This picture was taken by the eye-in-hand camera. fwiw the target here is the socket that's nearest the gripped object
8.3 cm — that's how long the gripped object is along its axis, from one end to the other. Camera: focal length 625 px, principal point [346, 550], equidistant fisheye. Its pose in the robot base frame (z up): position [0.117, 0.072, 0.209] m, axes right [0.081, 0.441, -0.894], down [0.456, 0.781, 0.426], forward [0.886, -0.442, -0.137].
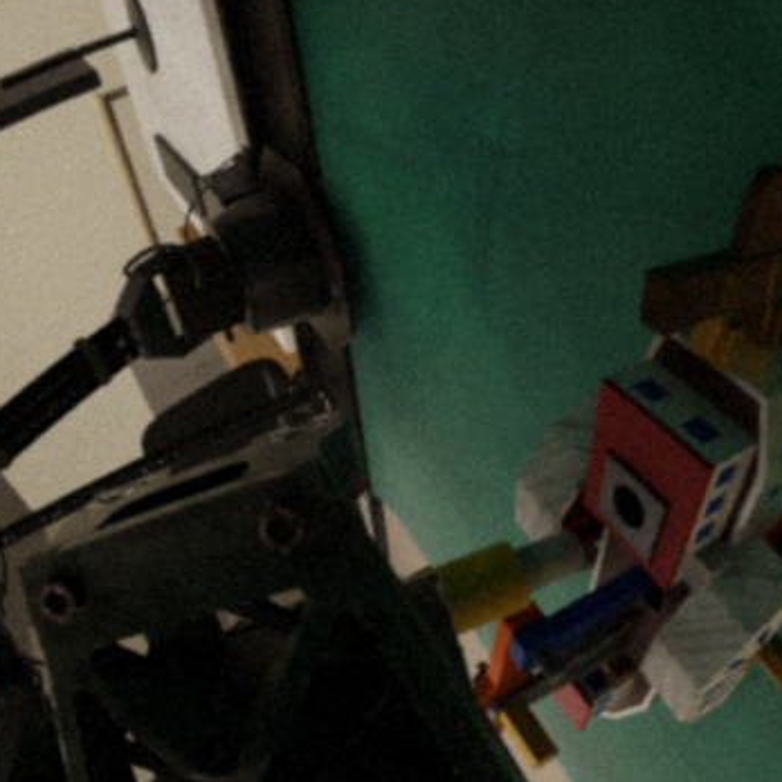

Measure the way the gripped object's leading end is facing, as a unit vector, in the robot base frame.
[-0.11, 0.14, -0.98]
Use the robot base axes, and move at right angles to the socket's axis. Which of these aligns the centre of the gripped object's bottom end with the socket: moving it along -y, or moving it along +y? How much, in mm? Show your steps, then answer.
Move toward the bottom of the picture ≈ -3.4 mm, along [0.30, 0.96, 0.00]
Move to the far side ≈ -12.2 mm, along [0.96, -0.30, 0.00]
y: -3.4 × 0.96 + -12.2 × -0.3 = 0.4 mm
So: 0.4 mm +y
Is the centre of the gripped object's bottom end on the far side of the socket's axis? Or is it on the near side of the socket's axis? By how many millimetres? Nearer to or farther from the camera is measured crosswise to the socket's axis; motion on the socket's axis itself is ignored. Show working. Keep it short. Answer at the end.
Leading end at [576, 548], socket at [628, 507]
Gap along the axis ≈ 17.0 mm
Pushed straight in, it lands at [616, 526]
Its miss has a component of 20.0 px to the far side
Scale that way ≈ 1.64 px/mm
Offset = 20.0 / 1.64 = 12.2 mm
So: 12.2 mm to the far side
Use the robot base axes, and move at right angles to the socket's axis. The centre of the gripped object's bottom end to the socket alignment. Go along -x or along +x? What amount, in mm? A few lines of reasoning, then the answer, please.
Move toward the bottom of the picture ≈ -3.4 mm, along [0.30, 0.96, 0.00]
Move to the far side ≈ -12.2 mm, along [0.96, -0.30, 0.00]
x: -3.4 × 0.3 + -12.2 × 0.96 = -12.7 mm
So: 12.7 mm -x
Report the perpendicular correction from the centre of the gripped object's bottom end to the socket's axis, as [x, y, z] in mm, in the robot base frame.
[-12.7, 0.4, 0.0]
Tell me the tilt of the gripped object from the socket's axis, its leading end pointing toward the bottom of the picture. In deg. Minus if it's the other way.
6
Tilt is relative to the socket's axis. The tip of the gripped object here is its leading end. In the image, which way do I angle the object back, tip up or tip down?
Tip up
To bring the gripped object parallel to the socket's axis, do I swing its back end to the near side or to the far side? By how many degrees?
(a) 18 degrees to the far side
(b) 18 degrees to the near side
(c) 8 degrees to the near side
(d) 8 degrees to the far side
c
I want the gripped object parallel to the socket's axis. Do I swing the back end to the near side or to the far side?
Near side
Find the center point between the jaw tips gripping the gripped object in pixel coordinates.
[350, 627]
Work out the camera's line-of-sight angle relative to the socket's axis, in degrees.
57
